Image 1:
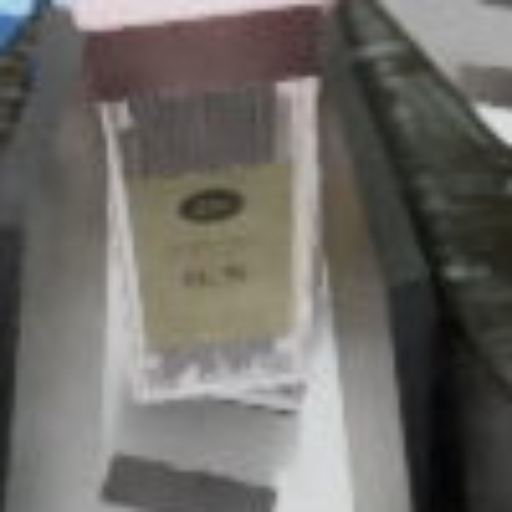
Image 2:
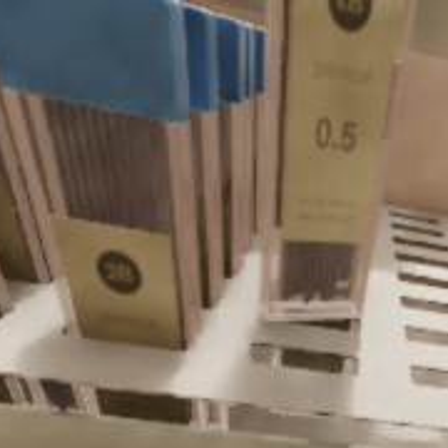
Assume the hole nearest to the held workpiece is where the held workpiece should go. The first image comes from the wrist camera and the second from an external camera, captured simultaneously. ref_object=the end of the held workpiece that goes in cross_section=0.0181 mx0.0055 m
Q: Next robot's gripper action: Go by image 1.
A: Roll the held workpiece 21° clockwise, as seen from its rear end. Then push it straight in.
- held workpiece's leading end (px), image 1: (218, 372)
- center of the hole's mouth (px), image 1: (223, 375)
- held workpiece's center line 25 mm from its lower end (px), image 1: (212, 272)
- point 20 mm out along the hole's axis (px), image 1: (220, 292)
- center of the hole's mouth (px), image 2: (313, 318)
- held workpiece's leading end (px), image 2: (311, 313)
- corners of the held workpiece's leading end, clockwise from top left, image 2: (258, 306), (353, 305), (362, 319), (264, 322)
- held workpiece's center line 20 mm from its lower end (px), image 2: (323, 199)
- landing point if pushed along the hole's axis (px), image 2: (311, 318)
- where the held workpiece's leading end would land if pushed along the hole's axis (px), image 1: (219, 377)
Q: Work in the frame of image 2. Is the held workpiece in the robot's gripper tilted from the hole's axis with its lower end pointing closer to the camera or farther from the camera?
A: farther
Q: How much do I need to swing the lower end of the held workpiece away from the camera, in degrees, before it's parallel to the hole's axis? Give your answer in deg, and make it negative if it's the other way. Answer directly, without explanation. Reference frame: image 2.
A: -2
